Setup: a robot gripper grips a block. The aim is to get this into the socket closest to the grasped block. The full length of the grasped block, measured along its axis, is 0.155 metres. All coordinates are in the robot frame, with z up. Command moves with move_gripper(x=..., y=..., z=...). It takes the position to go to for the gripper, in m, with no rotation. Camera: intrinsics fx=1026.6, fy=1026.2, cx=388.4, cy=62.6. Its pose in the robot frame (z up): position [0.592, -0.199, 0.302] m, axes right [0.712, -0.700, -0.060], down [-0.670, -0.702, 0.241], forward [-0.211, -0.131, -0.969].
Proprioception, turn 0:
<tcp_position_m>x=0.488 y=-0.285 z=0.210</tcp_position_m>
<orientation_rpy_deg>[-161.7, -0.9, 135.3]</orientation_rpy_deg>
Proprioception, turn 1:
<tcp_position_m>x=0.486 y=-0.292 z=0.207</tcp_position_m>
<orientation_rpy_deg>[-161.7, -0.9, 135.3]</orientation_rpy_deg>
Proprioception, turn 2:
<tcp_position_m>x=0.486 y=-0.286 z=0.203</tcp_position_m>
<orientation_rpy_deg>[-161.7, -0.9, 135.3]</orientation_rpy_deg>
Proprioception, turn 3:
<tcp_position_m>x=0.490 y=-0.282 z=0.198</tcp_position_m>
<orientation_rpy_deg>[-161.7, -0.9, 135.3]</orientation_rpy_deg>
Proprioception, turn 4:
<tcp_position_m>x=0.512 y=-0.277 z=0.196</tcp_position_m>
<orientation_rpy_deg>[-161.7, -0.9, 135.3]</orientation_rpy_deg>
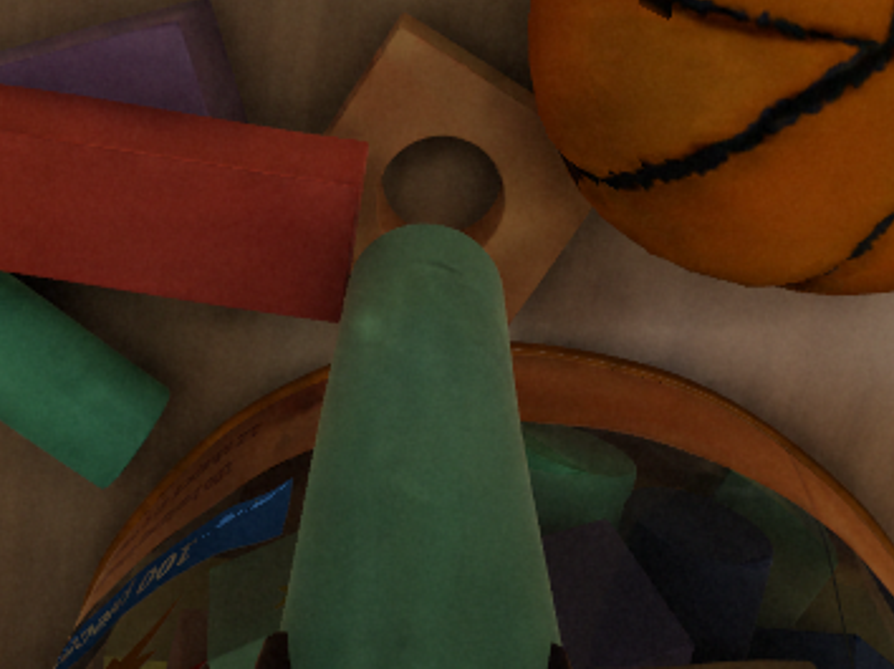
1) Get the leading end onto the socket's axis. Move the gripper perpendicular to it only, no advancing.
move_gripper(x=0.515, y=-0.277, z=0.196)
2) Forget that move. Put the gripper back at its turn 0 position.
move_gripper(x=0.488, y=-0.285, z=0.210)
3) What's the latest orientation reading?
[-161.7, -0.9, 135.3]
